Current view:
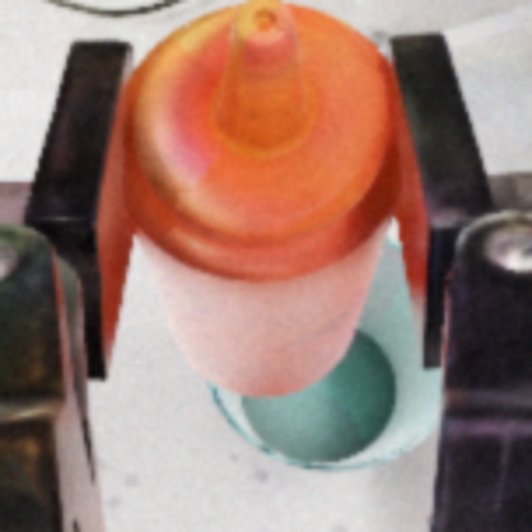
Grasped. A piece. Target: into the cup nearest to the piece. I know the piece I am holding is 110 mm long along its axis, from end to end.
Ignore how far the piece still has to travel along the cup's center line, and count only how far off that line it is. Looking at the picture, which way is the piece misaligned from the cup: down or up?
Up

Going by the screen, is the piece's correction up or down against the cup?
The correction is down on the screen.

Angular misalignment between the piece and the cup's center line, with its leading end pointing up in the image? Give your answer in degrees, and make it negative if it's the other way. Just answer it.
3

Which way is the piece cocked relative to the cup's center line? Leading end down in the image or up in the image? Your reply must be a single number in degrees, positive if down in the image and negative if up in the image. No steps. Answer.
-3

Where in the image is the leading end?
[263, 307]

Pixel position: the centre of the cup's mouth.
[335, 347]

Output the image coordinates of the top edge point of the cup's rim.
[333, 230]

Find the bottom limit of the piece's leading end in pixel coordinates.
[262, 398]

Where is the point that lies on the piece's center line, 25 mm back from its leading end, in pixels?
[266, 282]

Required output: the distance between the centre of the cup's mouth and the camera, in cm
21.6 cm

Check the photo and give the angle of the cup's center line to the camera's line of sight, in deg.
11

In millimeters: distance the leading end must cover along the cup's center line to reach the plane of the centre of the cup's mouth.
Hard to tell from nearly end-on: roughly 0 to 17 mm. A look from the side would help.

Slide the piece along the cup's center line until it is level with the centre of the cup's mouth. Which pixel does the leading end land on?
[263, 312]

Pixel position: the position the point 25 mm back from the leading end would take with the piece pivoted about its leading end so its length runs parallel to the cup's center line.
[263, 274]

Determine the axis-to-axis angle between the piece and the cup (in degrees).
3
